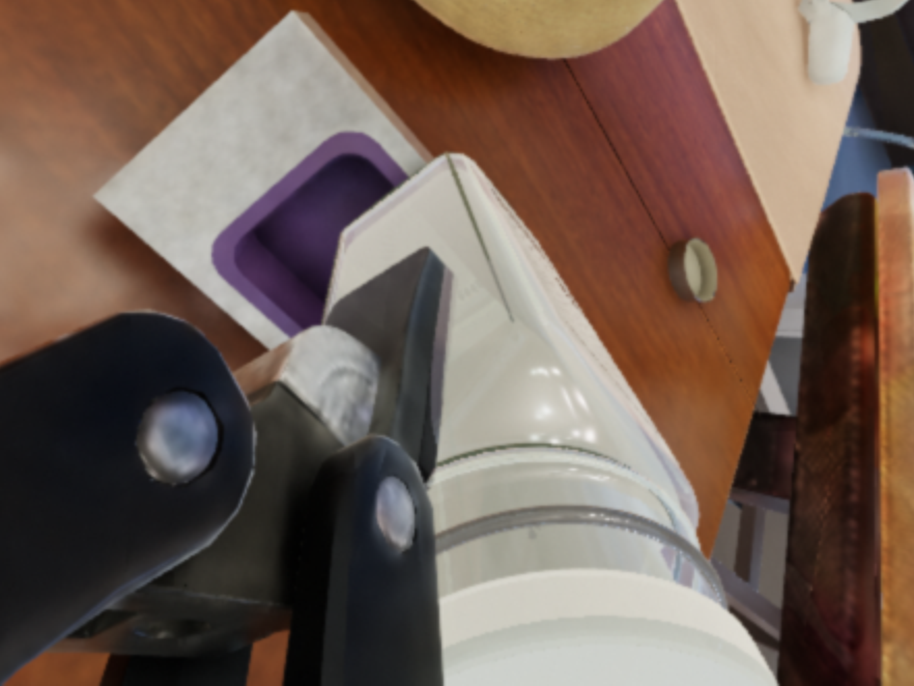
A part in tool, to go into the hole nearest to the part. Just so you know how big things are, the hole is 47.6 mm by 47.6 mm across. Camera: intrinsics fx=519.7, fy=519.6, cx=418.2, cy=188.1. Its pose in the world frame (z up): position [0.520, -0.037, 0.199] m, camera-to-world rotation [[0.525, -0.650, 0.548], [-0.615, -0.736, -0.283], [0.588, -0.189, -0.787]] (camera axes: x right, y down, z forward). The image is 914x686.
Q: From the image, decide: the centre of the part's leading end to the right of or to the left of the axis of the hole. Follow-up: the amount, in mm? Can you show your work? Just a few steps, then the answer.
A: Leading end at [440, 246], hole at [346, 260]
Gap along the axis ≈ 3.1 mm
Pushed straight in, it lands at [439, 241]
Its miss has a component of 93.7 px to the right
Scale that way ≈ 3.64 px/mm
Offset = 93.7 / 3.64 = 25.7 mm
Answer: right, 25.7 mm

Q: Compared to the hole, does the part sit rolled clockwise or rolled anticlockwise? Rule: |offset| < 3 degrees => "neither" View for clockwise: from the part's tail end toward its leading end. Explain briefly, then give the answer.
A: Across its leading end, its midline runs from [380, 290] to [503, 200]
Matched to the hole, that would run from [382, 291] to [502, 198]
So it's rolled about 2° clockwise
Answer: neither

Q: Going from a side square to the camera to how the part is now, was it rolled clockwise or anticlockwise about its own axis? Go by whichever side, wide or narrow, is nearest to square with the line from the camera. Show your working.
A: Across its leading end, its midline runs from [380, 290] to [503, 200]
Square to the camera, that would run from [364, 262] to [517, 229]
So it's rolled about 26° anticlockwise
Answer: anticlockwise

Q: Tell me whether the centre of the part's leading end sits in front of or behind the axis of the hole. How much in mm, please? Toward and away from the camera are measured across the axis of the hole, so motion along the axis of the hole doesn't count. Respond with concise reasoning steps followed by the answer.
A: Leading end at [440, 246], hole at [346, 260]
Gap along the axis ≈ 3.1 mm
Pushed straight in, it lands at [439, 241]
Its miss has a component of 10.3 px toward the viewer
Scale that way ≈ 3.33 px/mm
Offset = 10.3 / 3.33 = 3.1 mm
Answer: in front, 3.1 mm

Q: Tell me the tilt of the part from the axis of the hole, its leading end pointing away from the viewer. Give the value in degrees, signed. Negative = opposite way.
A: -2

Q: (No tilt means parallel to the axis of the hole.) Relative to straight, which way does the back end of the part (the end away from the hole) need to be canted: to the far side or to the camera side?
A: Camera side

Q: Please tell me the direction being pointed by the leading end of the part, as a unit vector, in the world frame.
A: [0.70, 0.01, -0.71]

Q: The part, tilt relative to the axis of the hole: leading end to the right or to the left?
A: right

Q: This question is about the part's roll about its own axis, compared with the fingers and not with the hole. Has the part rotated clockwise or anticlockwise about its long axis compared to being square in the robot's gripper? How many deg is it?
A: 0 degrees

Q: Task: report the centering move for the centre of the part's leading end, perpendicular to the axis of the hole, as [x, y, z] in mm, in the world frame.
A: [-17.0, 12.1, -15.5]

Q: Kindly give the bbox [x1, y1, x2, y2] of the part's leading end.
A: [330, 139, 547, 339]

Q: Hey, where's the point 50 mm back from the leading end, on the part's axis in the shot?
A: [466, 366]

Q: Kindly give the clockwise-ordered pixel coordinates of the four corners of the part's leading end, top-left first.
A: [330, 236], [456, 139], [547, 255], [427, 339]

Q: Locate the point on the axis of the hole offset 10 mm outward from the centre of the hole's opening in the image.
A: [344, 277]

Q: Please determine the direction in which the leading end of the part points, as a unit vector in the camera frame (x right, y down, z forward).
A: [-0.05, -0.33, 0.94]
